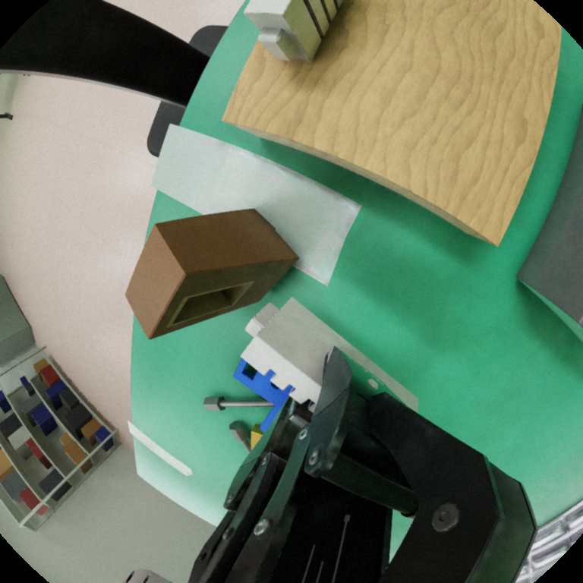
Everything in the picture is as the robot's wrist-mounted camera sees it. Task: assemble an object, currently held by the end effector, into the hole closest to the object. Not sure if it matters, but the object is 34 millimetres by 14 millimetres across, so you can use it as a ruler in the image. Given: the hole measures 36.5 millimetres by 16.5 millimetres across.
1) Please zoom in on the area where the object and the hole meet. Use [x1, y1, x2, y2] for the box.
[130, 220, 350, 440]
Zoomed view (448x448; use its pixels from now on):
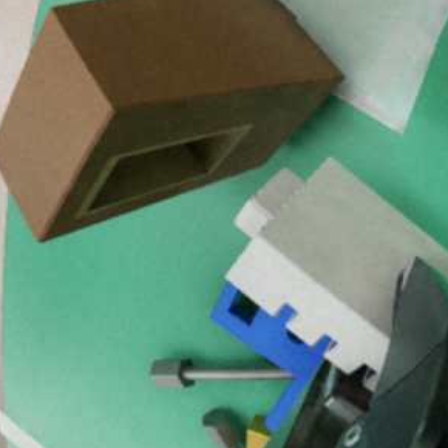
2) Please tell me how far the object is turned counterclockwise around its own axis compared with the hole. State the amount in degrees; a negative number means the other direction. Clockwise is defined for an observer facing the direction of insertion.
5
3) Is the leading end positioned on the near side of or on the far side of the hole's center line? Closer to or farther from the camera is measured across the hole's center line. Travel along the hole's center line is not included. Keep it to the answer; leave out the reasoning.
far side
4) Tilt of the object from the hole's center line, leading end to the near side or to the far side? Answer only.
near side
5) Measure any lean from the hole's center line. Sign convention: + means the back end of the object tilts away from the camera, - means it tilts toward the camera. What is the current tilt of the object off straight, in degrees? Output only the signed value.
+4
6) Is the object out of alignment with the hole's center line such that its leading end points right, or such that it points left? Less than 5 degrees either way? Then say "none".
left
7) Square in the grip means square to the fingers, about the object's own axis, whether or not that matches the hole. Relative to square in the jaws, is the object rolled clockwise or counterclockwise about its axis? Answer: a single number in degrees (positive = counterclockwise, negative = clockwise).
8
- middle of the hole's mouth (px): [170, 167]
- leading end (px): [259, 193]
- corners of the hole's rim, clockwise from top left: [119, 158], [245, 128], [207, 173], [85, 212]
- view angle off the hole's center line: 71 degrees
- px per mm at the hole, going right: 4.9
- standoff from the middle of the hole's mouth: 15 mm
